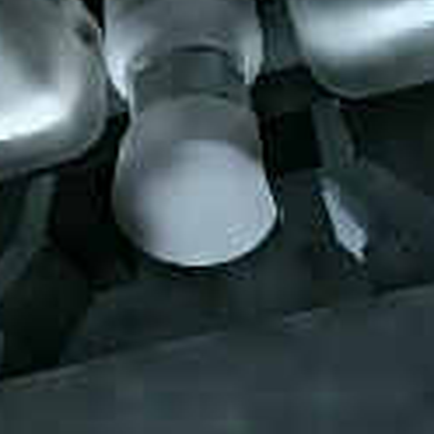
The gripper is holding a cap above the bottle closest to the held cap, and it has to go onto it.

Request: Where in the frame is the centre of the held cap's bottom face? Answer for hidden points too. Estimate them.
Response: (197, 159)

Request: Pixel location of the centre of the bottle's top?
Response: (192, 131)

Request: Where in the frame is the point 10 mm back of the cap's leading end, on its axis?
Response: (195, 192)

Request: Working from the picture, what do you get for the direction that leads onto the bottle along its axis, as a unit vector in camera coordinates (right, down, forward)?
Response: [-0.11, -0.79, 0.60]

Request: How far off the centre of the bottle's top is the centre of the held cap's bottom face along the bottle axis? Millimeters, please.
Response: 5.5 mm

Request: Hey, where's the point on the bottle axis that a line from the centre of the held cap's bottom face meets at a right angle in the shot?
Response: (194, 154)

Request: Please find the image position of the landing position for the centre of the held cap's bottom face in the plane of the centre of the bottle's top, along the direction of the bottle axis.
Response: (195, 136)

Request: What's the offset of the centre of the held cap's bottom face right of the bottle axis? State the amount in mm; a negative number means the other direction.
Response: 0.5

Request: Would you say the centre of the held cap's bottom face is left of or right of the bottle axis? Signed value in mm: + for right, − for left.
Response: 0.5

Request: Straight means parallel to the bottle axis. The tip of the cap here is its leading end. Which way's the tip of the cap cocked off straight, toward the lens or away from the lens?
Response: Away

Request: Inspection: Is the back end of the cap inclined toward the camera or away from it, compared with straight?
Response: The back end is inclined 21° toward the camera.
